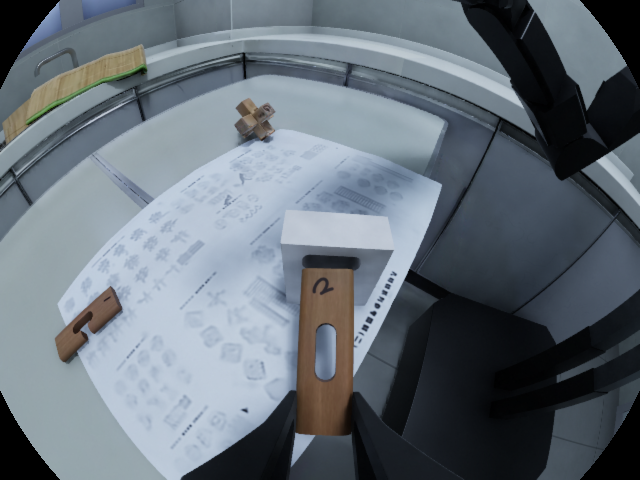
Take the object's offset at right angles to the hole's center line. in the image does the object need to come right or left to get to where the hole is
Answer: right

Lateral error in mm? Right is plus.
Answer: -2.2 mm

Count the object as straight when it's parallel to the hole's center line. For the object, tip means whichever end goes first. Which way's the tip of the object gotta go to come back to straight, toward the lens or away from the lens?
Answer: Away

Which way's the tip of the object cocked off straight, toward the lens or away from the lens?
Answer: Toward

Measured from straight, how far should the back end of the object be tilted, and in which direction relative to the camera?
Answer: 14.8°, toward the camera
